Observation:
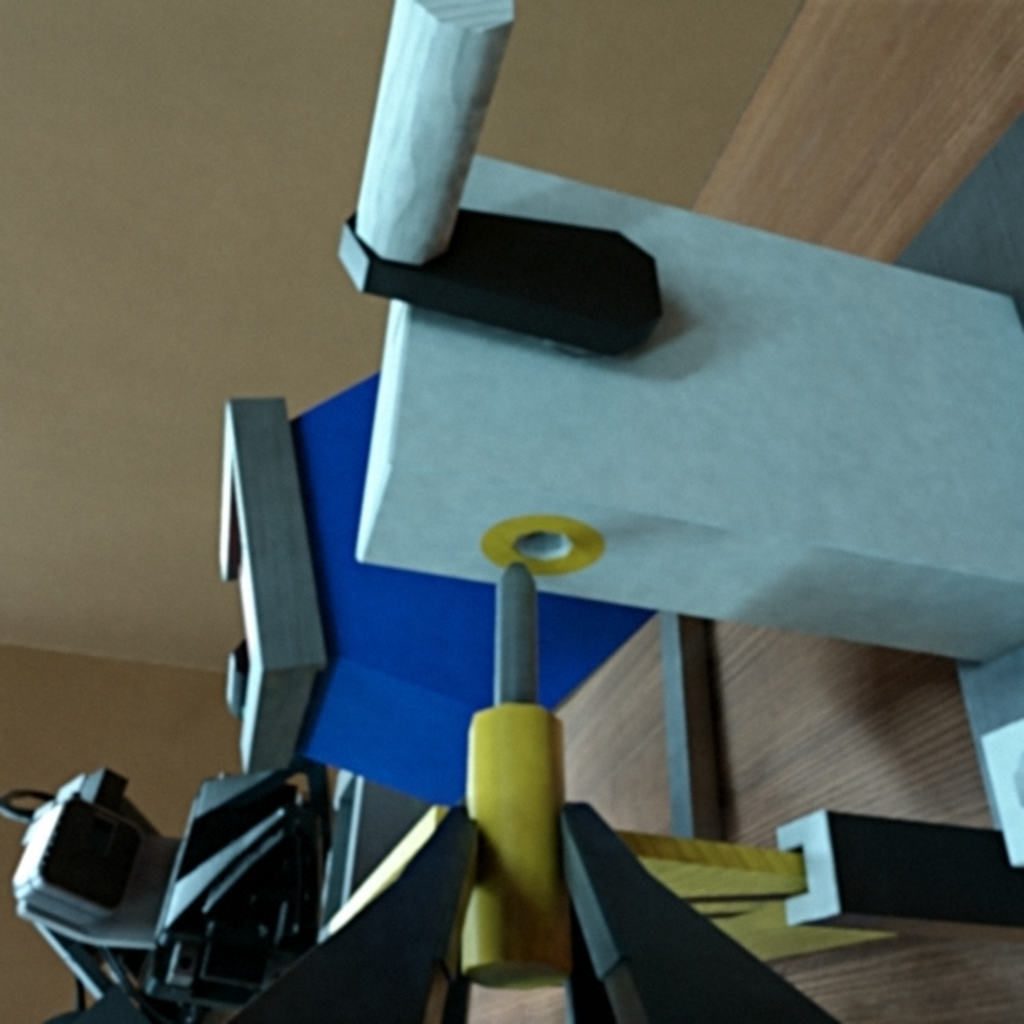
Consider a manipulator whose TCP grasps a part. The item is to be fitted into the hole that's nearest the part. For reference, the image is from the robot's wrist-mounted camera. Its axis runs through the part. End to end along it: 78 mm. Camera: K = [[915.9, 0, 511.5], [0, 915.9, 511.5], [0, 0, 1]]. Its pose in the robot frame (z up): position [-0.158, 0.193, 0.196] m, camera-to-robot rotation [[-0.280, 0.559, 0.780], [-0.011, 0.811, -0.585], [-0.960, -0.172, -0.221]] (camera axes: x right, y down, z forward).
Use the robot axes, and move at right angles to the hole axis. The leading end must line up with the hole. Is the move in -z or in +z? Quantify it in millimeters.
-z, 4.5 mm

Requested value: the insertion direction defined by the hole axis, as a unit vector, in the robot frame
[-0.07, -1.00, 0.00]

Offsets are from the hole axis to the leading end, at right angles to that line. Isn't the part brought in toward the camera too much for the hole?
No

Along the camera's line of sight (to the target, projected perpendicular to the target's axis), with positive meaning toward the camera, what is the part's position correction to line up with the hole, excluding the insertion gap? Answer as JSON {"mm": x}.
{"mm": 1.7}

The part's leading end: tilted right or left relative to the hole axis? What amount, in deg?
left, 1°

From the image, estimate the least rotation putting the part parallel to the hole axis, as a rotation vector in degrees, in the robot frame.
[-1, 0, -9]

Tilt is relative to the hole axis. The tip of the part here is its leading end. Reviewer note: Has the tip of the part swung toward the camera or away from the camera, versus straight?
The tip has swung 9° away from the camera.

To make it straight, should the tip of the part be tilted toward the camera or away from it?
The tip should be tilted 9° toward the camera.
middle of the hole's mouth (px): (542, 547)
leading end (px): (517, 566)
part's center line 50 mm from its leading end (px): (516, 798)
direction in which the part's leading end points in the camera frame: [0.01, -0.75, 0.66]
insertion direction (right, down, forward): [0.03, -0.85, 0.53]
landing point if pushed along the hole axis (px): (517, 550)
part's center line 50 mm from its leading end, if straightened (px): (509, 813)
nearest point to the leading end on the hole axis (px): (542, 563)
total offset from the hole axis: 5.4 mm
